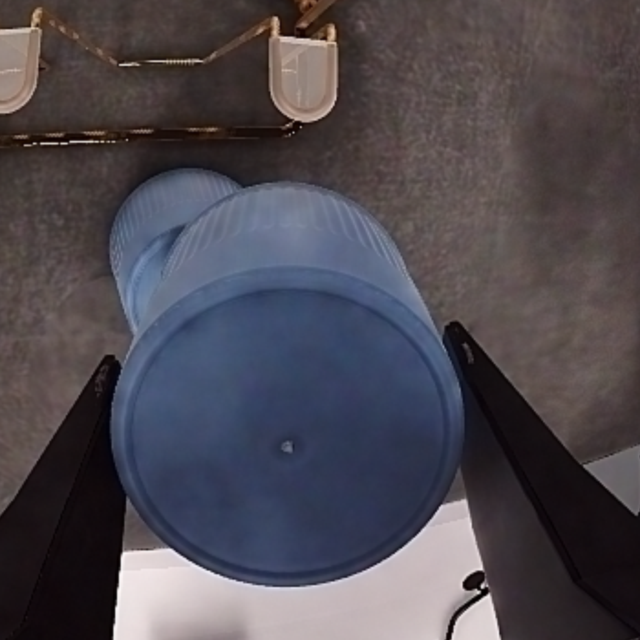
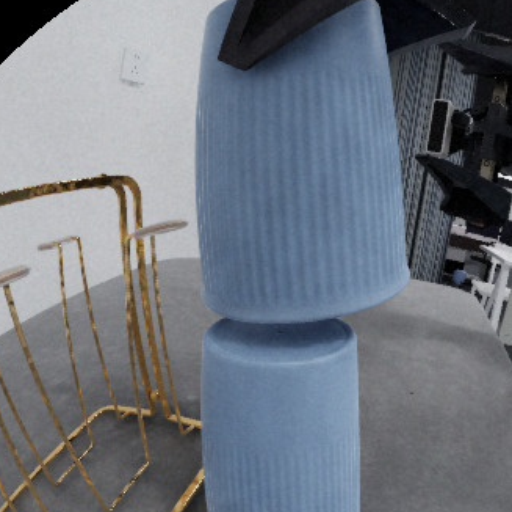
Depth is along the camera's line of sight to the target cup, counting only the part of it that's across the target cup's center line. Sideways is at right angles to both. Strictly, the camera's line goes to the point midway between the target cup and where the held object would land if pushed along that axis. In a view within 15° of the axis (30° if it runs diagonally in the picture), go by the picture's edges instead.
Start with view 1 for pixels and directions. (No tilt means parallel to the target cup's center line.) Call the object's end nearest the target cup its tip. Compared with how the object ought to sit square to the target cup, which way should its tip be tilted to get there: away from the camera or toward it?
Toward it

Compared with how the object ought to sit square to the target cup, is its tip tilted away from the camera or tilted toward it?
Away from the camera

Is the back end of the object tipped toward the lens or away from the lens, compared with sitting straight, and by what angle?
Toward the lens, 8.9°

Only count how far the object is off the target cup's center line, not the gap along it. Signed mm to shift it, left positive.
22.0 mm

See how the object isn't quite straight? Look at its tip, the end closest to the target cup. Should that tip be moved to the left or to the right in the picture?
Left

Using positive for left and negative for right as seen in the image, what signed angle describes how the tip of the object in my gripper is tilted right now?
-8.3°

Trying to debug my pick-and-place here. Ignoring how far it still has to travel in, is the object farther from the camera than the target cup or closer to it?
Farther
